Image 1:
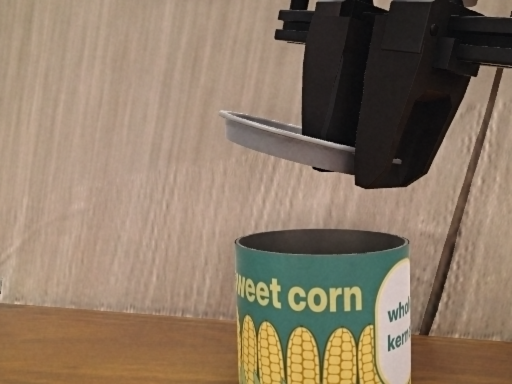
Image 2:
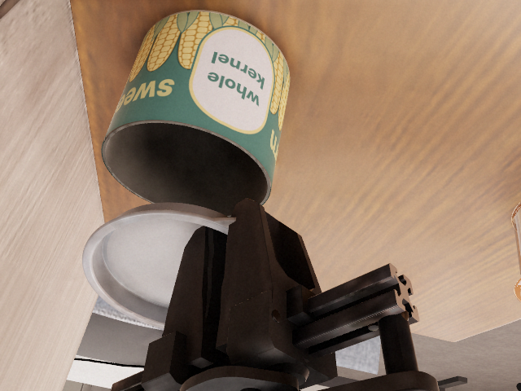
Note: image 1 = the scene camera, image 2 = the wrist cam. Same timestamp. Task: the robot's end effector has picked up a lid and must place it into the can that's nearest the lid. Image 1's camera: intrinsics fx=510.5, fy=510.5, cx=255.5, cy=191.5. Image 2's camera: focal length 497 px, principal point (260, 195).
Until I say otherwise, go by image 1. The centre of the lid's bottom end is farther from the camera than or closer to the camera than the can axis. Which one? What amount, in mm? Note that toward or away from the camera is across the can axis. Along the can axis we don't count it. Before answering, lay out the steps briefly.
Image 1: leading end at (303, 155), can at (320, 240)
Image 2: leading end at (184, 261), can at (186, 175)
Let g be the gap along the axis, d the offset away from image 1's camera, and s the offset to the right in image 1
s ≈ -5.2 mm
In image 1 it looks 30.8 mm out along the axis: 0.99 g + 0.16 d = 30.8
In image 2 it looks 7.4 mm across the axis (right is positive): -0.96 d - 0.27 s = 7.4
Solving: g = 32.1 mm, d = -6.2 mm
So: closer, 6.2 mm

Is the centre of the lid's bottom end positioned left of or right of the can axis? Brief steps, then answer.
Leading end at (303, 155), can at (320, 240)
Gap along the axis ≈ 32.2 mm
Pushed straight in, it lands at (305, 243)
Its miss has a component of 14.2 px left
Scale that way ≈ 2.7 px/mm
Offset = 14.2 / 2.7 = 5.3 mm
So: left

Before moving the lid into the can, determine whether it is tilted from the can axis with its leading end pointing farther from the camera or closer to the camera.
farther

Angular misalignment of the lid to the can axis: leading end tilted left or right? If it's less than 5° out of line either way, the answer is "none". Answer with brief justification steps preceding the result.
Leading end at (303, 155)
10 mm back along its center line: (310, 128)
If it were straight, that would be at (303, 127)
The difference has a component of 7.7 px right
At about 2.79 px/mm, that's 7.7 / 2.79 = 2.8 mm
Its back end leans asin(2.8 / 10) = 16° that way, so its leading end points left
So: left

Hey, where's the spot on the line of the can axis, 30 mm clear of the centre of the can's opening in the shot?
(318, 161)

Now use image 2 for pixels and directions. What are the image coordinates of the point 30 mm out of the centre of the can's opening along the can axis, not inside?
(166, 246)

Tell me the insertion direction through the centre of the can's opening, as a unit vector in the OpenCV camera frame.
[0.16, -0.85, 0.49]

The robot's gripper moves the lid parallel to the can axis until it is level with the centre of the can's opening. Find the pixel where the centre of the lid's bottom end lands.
(204, 184)

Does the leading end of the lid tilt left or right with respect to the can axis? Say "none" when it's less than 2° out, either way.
none
